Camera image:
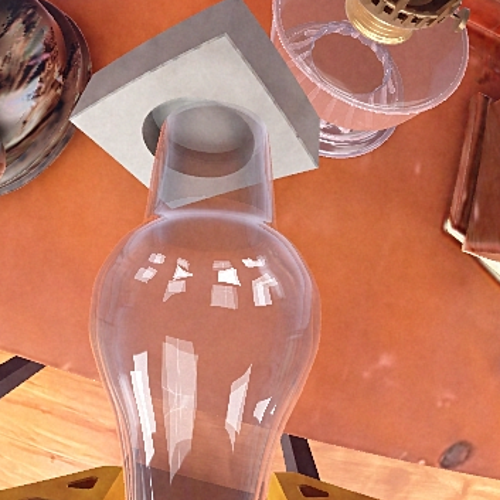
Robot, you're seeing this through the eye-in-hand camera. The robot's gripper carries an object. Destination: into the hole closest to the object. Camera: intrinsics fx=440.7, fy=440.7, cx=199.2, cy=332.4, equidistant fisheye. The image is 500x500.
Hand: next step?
Swing the object's rear end 8° left and 7° to the near side, pivoting on its leading end. Shift the object 4.1 mm left and 12.1 mm to the far side. Then guide it straight in.
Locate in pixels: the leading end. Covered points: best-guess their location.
(214, 135)
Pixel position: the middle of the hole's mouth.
(197, 140)
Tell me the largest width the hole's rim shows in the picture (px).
114 px
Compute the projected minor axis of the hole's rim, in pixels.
78 px
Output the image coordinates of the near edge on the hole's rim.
(207, 99)
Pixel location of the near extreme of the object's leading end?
(225, 101)
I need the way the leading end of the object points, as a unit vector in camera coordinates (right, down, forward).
[0.05, -0.98, 0.21]
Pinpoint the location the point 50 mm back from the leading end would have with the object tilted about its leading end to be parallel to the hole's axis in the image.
(175, 309)
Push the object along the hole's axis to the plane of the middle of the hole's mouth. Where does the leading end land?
(219, 114)
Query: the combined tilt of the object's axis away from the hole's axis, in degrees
11°
